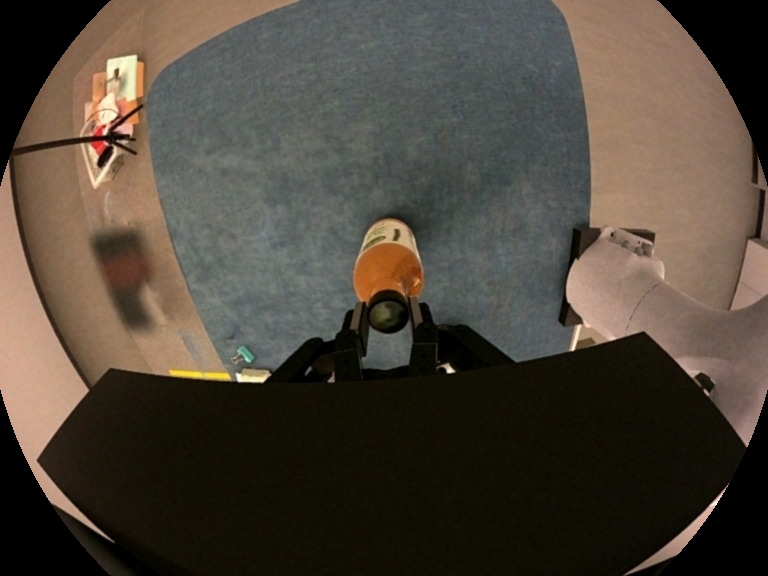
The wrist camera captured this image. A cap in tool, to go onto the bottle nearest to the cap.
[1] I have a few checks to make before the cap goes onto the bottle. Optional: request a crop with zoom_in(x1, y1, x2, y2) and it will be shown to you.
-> zoom_in(350, 250, 450, 350)
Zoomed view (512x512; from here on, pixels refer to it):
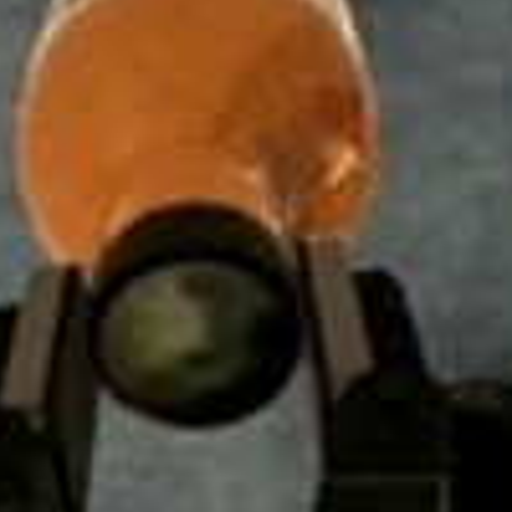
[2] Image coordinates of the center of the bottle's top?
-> (192, 275)
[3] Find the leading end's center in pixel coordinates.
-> (194, 291)
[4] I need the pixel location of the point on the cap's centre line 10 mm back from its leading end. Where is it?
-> (193, 327)
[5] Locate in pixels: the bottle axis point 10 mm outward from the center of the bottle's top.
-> (191, 308)
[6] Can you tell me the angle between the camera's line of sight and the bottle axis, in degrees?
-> 28°
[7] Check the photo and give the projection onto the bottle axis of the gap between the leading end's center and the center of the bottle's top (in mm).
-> 8 mm
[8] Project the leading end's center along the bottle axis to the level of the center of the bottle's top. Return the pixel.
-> (195, 265)
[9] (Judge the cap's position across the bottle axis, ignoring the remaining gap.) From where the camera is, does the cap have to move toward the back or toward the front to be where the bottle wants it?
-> back
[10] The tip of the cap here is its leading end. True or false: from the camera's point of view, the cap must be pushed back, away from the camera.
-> True
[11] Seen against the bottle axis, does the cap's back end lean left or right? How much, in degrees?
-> 0°
